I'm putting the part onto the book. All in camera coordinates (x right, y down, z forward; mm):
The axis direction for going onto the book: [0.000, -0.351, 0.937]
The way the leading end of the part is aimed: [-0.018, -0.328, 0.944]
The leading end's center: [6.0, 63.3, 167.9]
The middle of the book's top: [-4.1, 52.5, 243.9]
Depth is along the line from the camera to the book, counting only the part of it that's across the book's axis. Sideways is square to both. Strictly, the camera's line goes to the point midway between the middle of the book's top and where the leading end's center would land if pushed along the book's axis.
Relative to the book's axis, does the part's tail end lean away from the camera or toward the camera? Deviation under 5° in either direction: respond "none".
none

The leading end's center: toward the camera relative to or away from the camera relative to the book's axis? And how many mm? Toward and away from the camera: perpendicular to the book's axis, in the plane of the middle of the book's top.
16.5 mm toward

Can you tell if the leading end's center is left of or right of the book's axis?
right

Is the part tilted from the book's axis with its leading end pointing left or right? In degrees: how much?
1° left
